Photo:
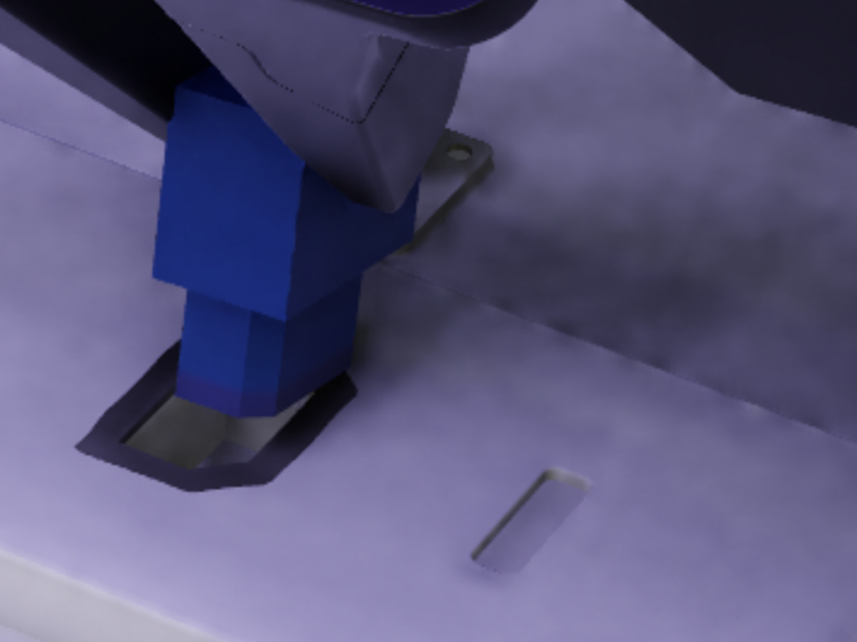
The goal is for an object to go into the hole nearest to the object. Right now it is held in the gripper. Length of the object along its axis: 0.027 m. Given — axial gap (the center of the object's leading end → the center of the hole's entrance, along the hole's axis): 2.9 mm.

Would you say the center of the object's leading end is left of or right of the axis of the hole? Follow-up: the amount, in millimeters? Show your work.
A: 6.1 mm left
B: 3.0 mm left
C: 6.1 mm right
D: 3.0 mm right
Bottom at (269, 377), hole at (229, 402)
Gap along the axis ≈ 2.9 mm
Pushed straight in, it lands at (267, 406)
Its miss has a component of 37.8 px right
Scale that way ≈ 12.51 px/mm
Offset = 37.8 / 12.51 = 3.0 mm
Final answer: D

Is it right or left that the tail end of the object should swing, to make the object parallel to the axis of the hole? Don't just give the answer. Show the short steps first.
Bottom at (269, 377)
10 mm back along its center line: (282, 262)
If it were straight, that would be at (277, 276)
The difference has a component of 4.3 px right
At about 12.71 px/mm, that's 4.3 / 12.71 = 0.3 mm
Its tail end leans asin(0.3 / 10) = 2° that way, so its bottom points left
Final answer: Left

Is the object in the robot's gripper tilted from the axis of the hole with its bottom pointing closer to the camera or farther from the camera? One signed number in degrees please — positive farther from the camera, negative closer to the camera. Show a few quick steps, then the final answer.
Bottom at (269, 377)
10 mm back along its center line: (282, 262)
If it were straight, that would be at (277, 276)
The difference has a component of 16.0 px farther from the camera
At about 7.49 px/mm, that's 16.0 / 7.49 = 2.1 mm
Its tail end leans asin(2.1 / 10) = 12° that way, so its bottom points closer to the camera
Final answer: -12

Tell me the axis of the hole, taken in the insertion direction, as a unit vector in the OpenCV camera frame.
[-0.05, 0.77, 0.63]

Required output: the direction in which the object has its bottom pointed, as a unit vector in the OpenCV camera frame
[-0.09, 0.89, 0.45]
